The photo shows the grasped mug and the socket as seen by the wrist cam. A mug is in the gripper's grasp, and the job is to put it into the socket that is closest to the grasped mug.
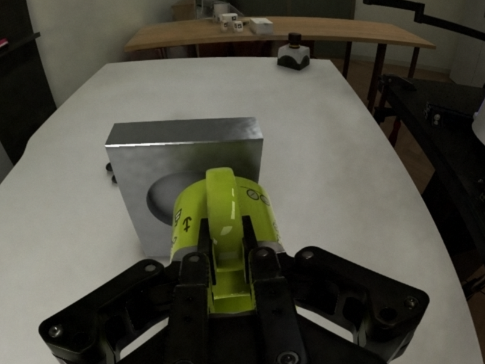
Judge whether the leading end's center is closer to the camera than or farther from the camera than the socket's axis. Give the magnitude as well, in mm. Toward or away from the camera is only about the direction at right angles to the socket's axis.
Closer, 11.0 mm
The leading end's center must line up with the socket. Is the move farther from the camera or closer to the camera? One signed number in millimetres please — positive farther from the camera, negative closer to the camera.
11.0
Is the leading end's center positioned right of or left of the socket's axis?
Right
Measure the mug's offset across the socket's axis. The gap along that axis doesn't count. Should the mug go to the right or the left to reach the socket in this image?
The left
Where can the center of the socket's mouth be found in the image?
(191, 203)
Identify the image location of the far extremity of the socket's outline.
(194, 229)
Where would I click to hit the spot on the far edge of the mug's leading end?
(221, 238)
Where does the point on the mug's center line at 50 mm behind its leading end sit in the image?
(227, 261)
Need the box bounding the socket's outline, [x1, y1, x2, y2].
[146, 170, 236, 229]
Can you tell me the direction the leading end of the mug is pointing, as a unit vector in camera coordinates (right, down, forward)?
[-0.08, -0.56, 0.83]
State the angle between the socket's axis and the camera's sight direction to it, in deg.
50°
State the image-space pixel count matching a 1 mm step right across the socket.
1.1
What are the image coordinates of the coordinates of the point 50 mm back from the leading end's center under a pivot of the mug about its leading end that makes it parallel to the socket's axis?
(227, 262)
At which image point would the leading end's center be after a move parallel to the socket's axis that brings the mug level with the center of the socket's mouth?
(220, 194)
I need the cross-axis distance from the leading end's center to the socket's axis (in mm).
29.5 mm
